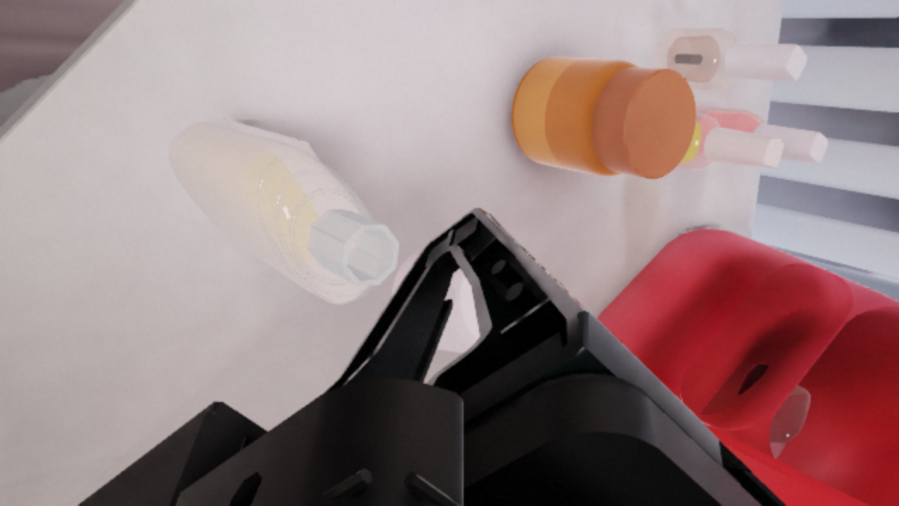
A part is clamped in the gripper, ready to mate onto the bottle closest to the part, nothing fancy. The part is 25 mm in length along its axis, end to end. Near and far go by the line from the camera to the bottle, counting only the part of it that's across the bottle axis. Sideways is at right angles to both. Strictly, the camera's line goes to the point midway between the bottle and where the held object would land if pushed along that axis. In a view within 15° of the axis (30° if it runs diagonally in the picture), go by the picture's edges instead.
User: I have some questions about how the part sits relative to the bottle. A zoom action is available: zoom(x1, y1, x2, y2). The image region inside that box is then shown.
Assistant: zoom(320, 150, 590, 420)
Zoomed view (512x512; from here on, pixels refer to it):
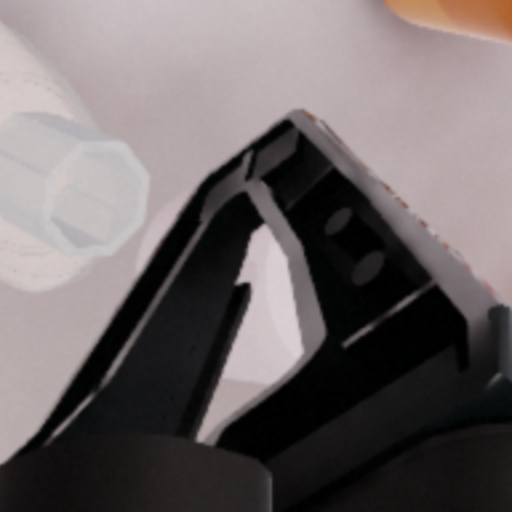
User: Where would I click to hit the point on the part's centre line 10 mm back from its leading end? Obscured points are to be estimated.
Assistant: (272, 279)
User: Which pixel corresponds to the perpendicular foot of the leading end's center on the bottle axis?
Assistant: (258, 278)
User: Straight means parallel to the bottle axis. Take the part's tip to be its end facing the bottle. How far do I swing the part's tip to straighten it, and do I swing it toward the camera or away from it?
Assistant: 10°, toward the camera
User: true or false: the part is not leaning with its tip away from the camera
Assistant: false
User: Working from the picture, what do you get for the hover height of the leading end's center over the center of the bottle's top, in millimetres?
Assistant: 36.4 mm
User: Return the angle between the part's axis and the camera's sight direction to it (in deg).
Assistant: 32°
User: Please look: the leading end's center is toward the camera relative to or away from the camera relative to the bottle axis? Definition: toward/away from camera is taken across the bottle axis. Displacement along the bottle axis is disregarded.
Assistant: Toward
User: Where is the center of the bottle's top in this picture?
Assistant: (96, 199)
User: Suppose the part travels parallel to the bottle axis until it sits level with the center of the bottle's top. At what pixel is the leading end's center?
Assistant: (62, 198)
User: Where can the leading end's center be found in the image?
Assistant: (220, 279)
